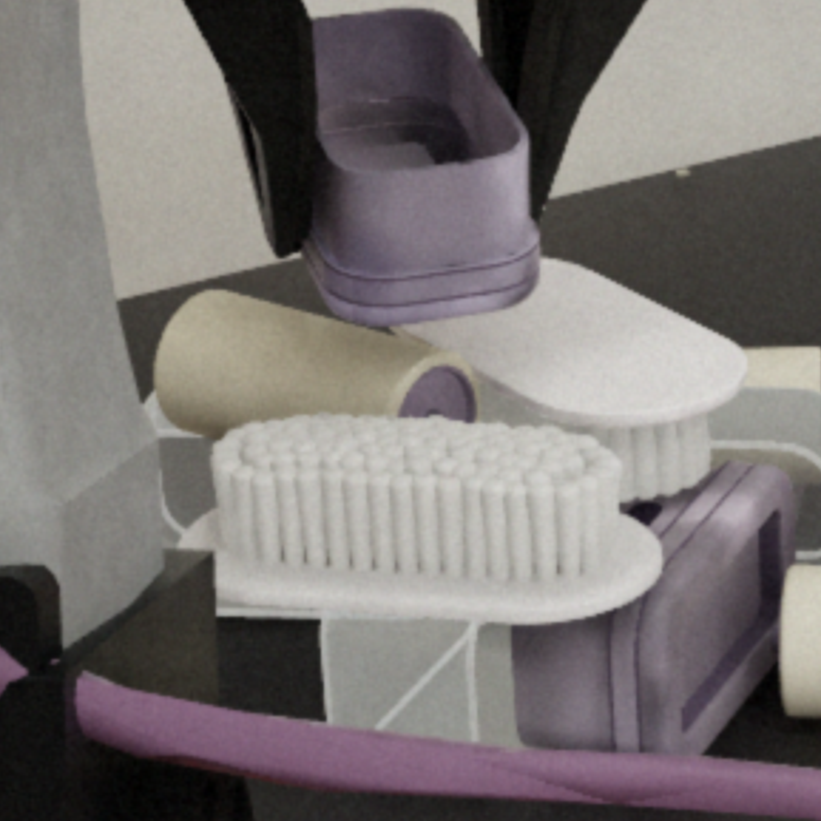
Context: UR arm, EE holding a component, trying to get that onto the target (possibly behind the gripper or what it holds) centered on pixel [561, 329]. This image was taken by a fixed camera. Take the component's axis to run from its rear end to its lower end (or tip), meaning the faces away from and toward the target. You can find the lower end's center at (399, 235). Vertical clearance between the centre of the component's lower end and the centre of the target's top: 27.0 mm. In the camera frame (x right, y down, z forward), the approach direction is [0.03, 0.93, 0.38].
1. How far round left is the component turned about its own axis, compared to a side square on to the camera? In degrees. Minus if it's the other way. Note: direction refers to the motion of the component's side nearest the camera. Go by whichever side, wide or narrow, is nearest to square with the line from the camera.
-13.5

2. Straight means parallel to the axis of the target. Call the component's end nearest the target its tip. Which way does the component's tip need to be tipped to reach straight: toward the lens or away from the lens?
Toward the lens, by 7.0°.

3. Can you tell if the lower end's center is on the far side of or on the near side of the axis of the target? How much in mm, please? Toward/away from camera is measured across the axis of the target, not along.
Near side, 13 mm

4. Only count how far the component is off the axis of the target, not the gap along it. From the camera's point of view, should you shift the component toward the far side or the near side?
The far side

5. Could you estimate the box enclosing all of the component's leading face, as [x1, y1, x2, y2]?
[254, 140, 553, 338]

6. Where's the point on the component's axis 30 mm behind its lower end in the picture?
(395, 97)

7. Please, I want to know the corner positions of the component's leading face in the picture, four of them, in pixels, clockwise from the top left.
(254, 167), (453, 140), (553, 307), (341, 338)

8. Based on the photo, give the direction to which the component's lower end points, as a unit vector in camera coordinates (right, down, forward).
[-0.02, 0.88, 0.48]

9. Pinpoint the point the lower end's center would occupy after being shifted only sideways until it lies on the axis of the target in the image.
(554, 203)

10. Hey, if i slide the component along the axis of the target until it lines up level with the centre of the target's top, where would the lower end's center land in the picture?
(408, 363)
